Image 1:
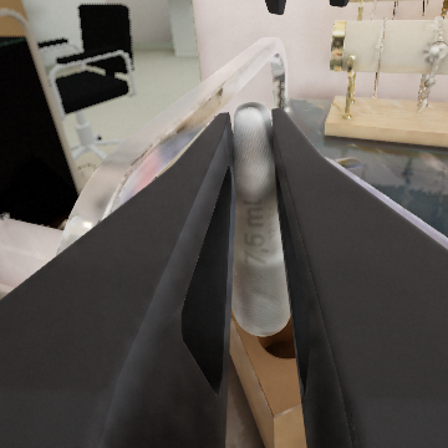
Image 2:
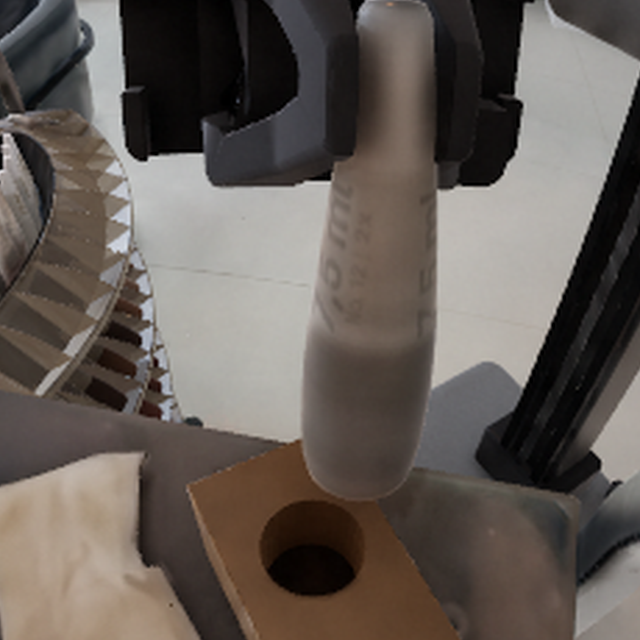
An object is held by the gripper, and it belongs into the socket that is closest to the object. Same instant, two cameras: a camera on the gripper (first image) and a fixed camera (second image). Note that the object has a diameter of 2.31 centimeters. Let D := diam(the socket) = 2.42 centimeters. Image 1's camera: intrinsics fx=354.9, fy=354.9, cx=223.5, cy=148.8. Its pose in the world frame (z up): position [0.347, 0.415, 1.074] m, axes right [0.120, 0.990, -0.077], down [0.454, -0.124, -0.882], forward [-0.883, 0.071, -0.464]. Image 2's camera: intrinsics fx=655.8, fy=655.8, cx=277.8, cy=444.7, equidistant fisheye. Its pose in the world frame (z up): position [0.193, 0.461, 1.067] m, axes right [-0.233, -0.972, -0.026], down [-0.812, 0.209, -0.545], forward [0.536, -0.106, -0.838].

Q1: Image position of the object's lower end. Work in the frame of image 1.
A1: [262, 311]

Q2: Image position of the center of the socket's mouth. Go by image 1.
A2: [284, 331]

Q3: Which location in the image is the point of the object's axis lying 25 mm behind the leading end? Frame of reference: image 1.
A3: [259, 270]

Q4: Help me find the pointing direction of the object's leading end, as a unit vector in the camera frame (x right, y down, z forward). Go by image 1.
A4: [0.10, 0.82, 0.56]

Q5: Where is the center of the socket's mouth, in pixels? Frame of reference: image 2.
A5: [312, 546]

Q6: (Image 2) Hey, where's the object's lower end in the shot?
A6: [357, 463]

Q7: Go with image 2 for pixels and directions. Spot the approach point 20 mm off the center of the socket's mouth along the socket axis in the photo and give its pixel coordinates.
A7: [314, 505]

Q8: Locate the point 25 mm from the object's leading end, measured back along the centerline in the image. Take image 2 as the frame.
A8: [367, 374]

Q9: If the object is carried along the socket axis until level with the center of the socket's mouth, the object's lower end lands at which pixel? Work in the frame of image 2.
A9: [349, 514]

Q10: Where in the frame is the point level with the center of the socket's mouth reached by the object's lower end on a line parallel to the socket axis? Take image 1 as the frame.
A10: [263, 348]

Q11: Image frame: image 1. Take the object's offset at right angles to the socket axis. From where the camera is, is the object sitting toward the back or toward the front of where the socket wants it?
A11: front

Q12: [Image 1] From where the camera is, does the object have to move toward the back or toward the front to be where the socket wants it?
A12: back

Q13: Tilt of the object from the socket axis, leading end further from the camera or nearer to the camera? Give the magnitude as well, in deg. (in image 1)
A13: further, 7 degrees

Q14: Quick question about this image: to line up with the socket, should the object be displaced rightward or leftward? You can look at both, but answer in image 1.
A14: It should be displaced rightward.

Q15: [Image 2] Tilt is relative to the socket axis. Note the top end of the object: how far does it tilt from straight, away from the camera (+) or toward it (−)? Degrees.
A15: 7°

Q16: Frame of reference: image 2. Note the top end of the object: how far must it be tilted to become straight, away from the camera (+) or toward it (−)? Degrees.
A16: -7°
